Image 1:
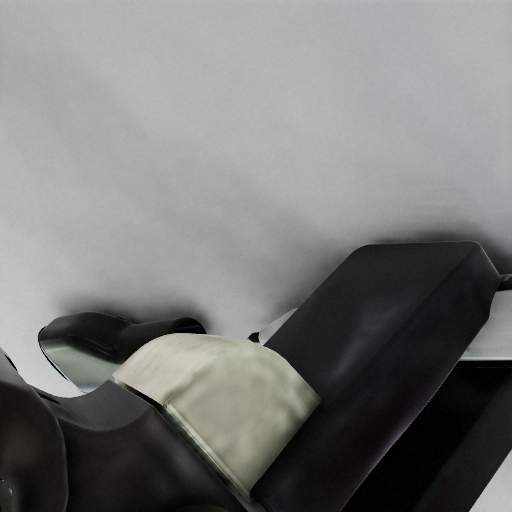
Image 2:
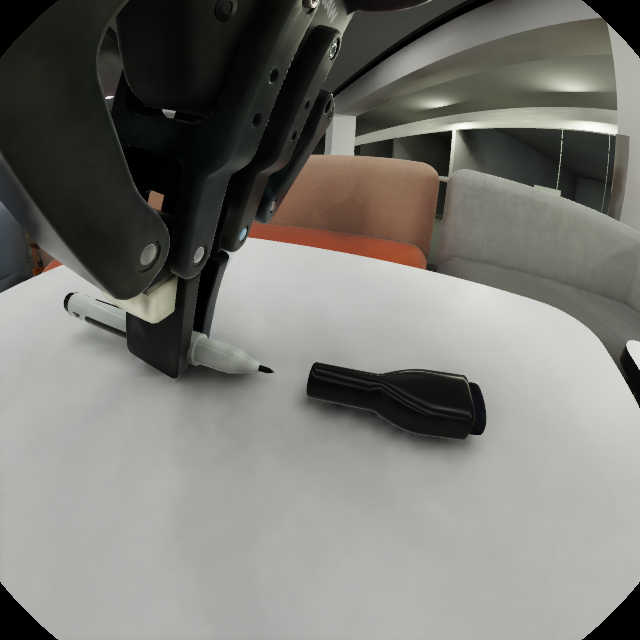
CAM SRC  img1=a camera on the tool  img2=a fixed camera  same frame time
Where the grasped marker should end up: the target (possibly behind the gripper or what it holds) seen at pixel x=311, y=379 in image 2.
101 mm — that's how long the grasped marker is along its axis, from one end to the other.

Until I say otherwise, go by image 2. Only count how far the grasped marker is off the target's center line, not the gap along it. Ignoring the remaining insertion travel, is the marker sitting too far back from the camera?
Yes.
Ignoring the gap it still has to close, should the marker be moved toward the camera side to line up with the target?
Yes
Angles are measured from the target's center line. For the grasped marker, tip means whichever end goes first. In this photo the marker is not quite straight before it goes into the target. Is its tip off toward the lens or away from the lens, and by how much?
Away from the lens, 7°
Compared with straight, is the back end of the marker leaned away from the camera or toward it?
Toward the camera
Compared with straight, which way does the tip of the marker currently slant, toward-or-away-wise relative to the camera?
Away from the camera
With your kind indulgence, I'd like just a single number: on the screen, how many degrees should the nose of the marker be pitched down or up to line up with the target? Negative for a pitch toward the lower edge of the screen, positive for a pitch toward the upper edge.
+2°
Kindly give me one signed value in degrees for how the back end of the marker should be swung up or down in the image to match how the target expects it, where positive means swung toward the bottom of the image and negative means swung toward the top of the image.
+2°
